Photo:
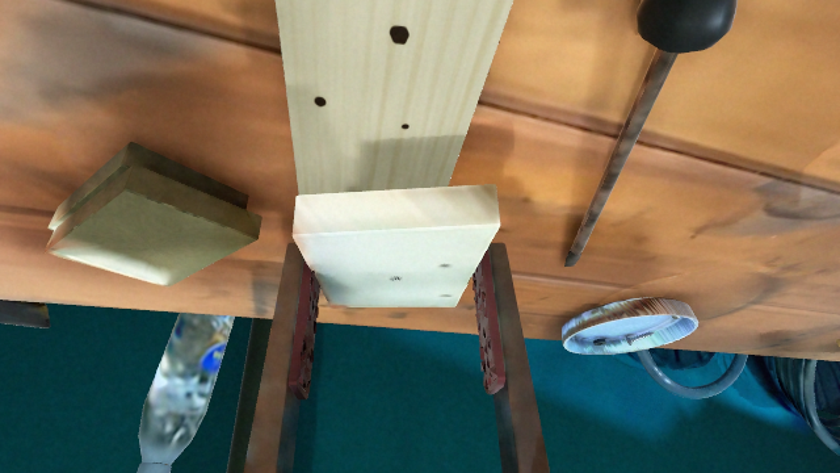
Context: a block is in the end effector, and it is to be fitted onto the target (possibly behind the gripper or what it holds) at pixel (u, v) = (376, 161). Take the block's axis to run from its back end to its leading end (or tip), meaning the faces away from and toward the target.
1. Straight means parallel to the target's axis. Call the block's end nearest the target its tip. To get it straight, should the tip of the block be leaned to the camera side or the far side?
Lean it 8° to the far side.

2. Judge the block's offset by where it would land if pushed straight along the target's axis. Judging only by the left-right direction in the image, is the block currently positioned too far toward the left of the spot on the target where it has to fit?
No

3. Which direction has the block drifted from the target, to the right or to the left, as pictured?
It has drifted to the right.

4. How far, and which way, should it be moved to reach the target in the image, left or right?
5.7 mm left

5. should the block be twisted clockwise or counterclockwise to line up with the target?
clockwise

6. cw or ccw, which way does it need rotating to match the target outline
cw

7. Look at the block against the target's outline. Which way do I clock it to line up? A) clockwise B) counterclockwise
A
